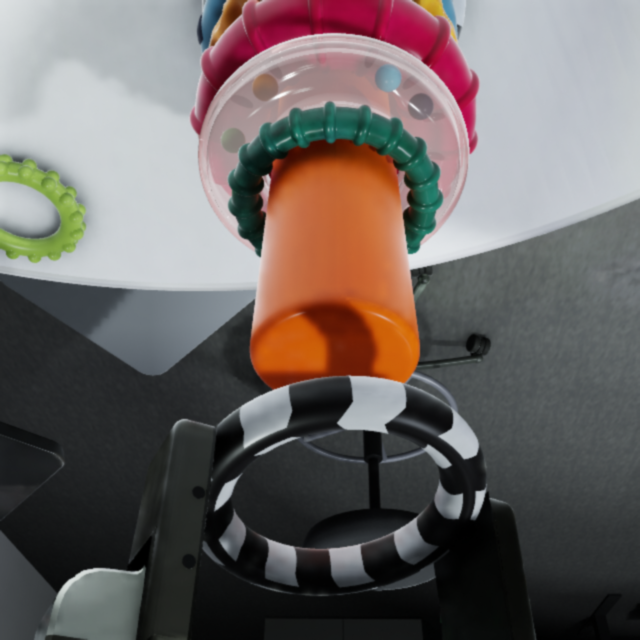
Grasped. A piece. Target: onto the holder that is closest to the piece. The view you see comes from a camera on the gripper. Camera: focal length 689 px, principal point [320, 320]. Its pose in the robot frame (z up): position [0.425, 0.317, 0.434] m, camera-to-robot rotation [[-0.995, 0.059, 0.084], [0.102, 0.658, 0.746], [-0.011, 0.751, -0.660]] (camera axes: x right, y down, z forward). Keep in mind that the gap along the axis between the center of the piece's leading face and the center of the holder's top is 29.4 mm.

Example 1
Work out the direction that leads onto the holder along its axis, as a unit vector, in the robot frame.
[0.00, 0.00, -1.00]
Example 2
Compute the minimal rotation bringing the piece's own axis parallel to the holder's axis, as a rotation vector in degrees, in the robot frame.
[-11, 7, 0]
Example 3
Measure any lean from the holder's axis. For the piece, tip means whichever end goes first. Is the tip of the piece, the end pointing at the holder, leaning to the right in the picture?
No
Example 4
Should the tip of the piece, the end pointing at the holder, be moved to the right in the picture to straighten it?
Yes
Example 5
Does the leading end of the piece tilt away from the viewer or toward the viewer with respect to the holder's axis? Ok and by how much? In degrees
11.7 degrees away
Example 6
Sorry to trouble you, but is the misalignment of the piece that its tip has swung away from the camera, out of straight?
Yes
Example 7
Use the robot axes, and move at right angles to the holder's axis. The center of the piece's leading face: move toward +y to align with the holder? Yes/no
yes
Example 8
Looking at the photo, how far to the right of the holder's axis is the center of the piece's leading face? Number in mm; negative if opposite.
-0.3
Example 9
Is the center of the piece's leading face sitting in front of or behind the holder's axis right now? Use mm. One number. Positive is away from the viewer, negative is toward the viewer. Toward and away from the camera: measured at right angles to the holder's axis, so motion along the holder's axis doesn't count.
-0.7
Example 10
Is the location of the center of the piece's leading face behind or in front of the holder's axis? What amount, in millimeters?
0.7 mm in front
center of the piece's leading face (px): [333, 475]
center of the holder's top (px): [334, 364]
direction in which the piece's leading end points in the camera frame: [-0.09, -0.60, 0.80]
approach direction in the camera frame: [0.01, -0.75, 0.66]
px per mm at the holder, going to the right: 4.2
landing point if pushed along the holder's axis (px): [333, 362]
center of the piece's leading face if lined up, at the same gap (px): [334, 476]
